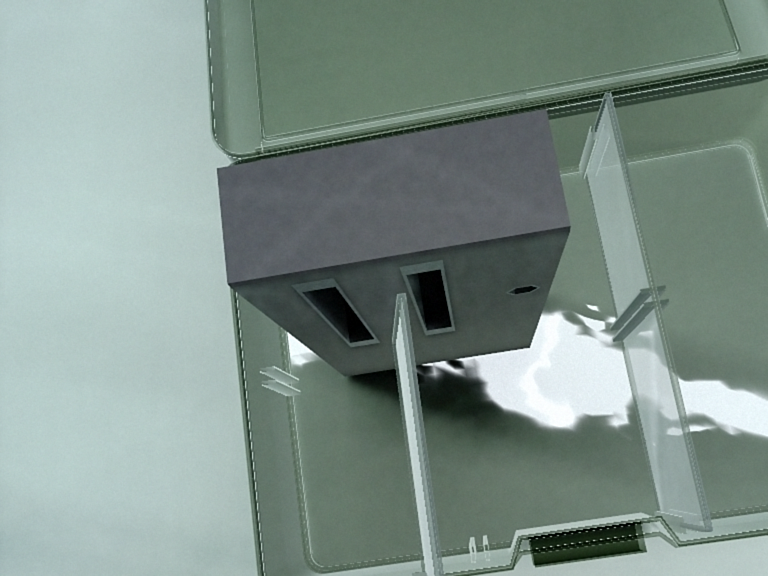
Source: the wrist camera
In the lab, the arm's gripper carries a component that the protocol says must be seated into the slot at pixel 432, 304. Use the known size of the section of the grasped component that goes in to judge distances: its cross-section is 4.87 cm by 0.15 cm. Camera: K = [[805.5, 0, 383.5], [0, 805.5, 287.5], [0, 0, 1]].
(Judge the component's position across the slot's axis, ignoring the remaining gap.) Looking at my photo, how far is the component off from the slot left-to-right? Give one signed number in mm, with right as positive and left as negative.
-8 mm
